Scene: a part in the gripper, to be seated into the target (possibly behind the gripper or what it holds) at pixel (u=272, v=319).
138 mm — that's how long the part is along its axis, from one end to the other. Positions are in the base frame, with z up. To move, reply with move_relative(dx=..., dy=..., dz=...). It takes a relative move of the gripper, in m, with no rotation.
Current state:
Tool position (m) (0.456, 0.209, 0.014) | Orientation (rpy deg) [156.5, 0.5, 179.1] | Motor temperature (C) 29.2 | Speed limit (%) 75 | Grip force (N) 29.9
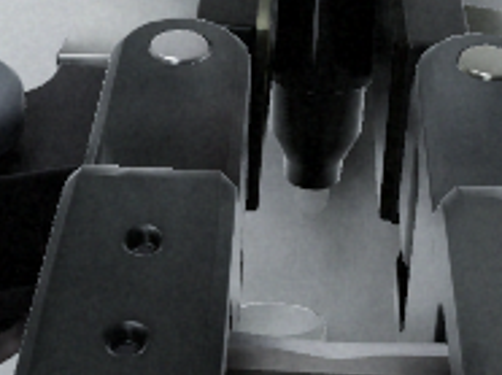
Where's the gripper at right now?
(0.456, 0.209, 0.014)
